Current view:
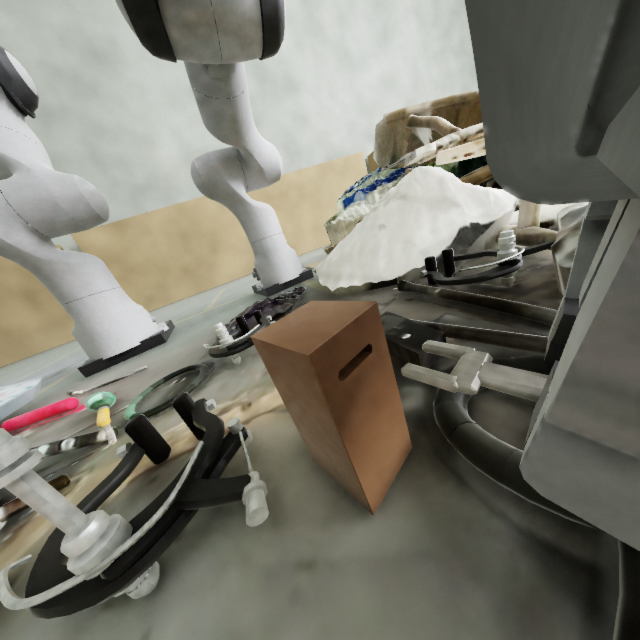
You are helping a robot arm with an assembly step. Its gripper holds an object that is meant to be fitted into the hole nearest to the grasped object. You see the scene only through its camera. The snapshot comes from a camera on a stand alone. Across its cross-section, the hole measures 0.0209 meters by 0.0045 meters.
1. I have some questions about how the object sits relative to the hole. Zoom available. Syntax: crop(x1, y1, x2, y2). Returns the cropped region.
crop(260, 200, 540, 480)
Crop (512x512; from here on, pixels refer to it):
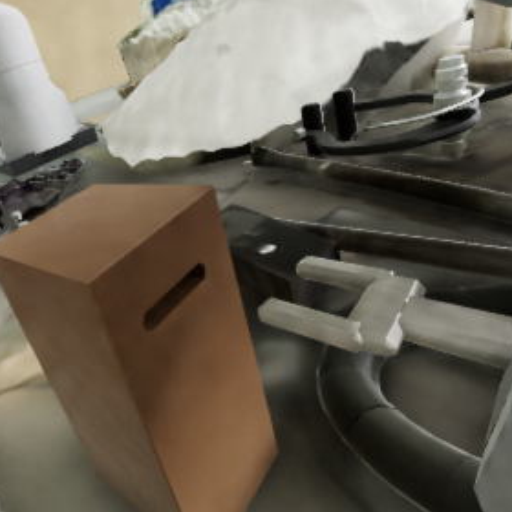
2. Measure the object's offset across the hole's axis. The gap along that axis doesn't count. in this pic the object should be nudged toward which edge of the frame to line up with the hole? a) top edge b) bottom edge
b
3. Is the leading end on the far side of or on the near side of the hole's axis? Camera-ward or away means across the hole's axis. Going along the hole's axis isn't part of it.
far side
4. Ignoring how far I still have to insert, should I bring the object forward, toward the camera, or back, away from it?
I should bring it forward.
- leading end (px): (281, 285)
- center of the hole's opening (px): (176, 295)
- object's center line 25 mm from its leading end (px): (461, 330)
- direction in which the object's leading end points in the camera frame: [-0.66, -0.12, 0.74]
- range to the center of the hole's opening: 8.3 cm
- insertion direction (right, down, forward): [-0.65, -0.07, 0.76]
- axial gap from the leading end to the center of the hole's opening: 17.9 mm
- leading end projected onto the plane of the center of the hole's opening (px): (201, 269)
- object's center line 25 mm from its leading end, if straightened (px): (462, 322)
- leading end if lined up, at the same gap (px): (257, 317)
